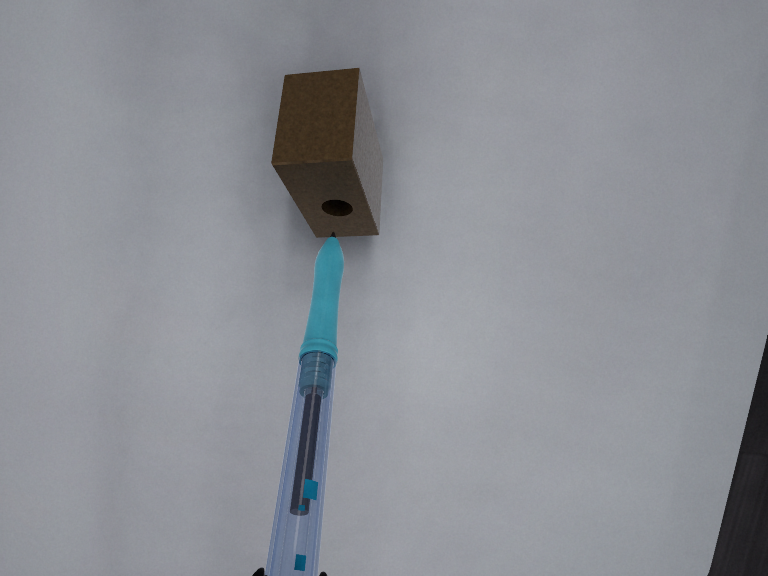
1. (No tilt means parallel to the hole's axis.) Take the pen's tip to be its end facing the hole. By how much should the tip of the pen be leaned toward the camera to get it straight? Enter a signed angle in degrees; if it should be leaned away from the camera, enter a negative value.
22.6°
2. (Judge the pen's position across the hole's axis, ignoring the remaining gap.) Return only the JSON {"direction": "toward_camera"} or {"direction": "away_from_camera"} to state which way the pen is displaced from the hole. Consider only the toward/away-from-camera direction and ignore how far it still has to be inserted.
{"direction": "toward_camera"}
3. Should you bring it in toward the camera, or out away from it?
Out away from it
